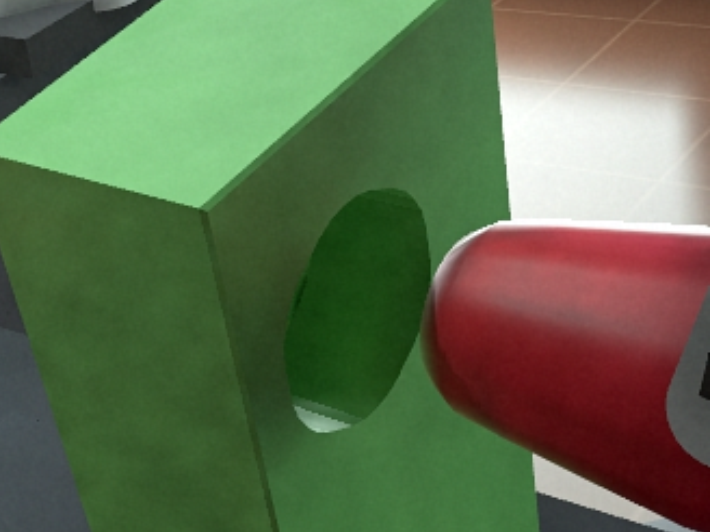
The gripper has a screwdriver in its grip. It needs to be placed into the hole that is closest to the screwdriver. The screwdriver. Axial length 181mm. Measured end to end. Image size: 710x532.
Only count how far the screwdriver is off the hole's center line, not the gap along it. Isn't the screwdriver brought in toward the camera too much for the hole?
Yes

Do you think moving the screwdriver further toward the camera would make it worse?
Yes

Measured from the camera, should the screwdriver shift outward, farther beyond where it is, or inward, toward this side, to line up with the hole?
Outward

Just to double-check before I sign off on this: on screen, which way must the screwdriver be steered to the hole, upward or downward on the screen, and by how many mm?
Downward, 3.1 mm

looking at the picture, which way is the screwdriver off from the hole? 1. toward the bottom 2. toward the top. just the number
2

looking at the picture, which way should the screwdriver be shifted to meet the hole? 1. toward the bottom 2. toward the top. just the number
1
